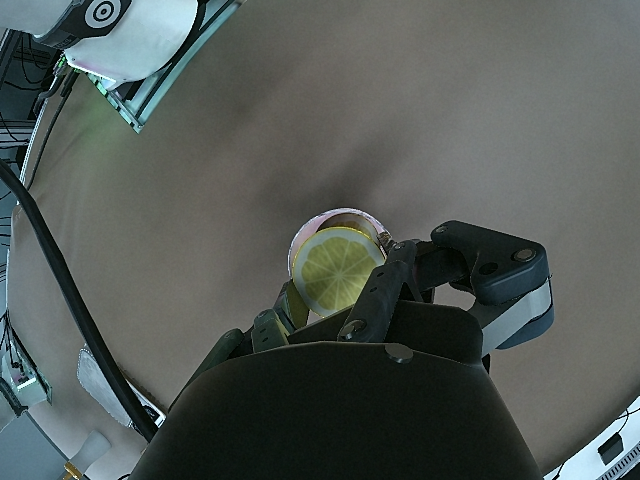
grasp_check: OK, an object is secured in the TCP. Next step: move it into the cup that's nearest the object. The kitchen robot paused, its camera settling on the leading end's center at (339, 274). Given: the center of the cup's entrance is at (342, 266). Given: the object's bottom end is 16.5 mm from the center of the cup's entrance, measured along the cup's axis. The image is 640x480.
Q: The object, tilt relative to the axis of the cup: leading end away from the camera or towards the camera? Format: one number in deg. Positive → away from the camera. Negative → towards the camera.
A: 7
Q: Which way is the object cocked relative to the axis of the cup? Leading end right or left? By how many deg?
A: right, 3 degrees
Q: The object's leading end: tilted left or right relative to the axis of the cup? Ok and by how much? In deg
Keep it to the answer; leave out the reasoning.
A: right, 3 degrees
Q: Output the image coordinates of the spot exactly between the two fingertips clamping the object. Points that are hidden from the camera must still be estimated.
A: (337, 269)
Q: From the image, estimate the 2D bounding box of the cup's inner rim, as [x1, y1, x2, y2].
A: [290, 211, 397, 315]
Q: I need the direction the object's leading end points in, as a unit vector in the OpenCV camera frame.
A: [0.17, -0.09, 0.98]
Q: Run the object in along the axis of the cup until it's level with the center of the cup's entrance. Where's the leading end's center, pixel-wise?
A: (341, 266)
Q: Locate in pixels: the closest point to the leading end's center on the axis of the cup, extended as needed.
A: (341, 274)
